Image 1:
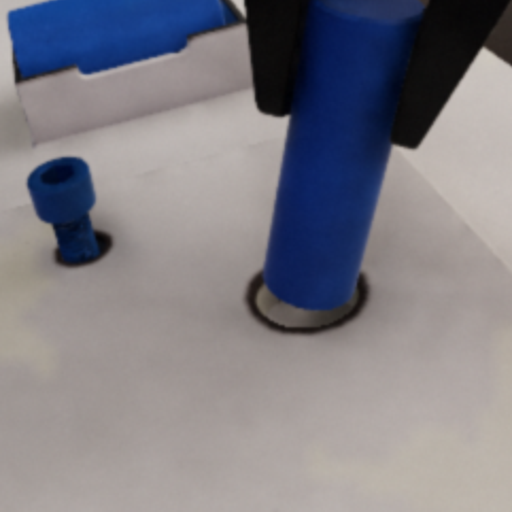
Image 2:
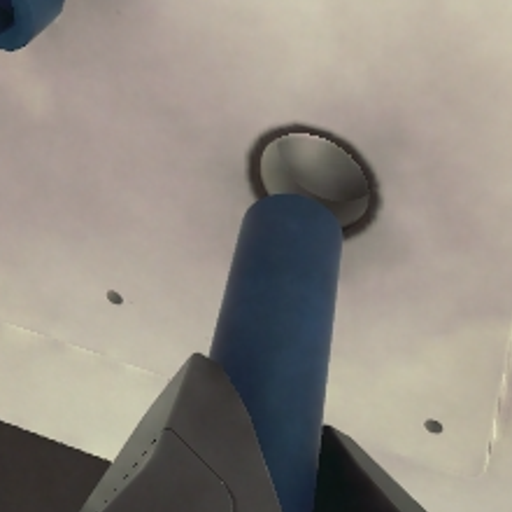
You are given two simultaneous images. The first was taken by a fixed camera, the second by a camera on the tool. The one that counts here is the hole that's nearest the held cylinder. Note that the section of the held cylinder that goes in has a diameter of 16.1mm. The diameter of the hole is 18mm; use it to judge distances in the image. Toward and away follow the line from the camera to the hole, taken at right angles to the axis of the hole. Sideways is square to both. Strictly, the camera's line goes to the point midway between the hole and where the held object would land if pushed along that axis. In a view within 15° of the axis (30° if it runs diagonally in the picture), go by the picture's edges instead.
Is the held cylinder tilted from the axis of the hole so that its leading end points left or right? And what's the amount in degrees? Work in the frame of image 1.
left, 15°
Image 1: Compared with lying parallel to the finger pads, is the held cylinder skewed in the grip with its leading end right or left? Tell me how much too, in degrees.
left, 1°
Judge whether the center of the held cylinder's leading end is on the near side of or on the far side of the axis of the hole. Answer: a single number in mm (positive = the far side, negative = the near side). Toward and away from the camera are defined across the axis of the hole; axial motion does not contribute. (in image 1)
-5
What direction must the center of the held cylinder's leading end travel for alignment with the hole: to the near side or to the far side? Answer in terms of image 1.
far side
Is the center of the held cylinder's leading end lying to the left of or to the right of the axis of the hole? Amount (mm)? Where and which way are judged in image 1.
right, 1 mm
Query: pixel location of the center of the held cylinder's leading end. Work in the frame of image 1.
(308, 282)
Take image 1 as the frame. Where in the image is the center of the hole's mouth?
(306, 291)
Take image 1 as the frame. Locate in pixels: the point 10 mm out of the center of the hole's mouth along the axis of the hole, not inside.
(300, 247)
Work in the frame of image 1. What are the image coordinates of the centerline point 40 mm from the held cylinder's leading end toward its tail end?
(354, 61)
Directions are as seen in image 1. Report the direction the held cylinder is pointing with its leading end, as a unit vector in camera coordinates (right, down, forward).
[-0.06, 0.82, 0.57]
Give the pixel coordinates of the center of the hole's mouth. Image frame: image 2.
(312, 184)
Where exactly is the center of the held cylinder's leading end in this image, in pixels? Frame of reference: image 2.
(292, 231)
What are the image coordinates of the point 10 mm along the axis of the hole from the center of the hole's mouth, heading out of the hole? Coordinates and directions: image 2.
(287, 225)
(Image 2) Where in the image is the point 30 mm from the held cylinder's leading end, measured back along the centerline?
(260, 403)
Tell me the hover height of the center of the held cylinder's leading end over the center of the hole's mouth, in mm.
6 mm
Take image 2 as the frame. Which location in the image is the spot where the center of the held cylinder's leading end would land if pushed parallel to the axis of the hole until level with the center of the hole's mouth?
(306, 206)
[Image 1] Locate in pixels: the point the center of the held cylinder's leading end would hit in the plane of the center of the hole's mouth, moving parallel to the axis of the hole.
(311, 308)
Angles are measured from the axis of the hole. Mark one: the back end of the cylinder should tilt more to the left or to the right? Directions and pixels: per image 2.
left
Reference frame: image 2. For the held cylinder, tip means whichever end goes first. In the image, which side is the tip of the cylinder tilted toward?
Left
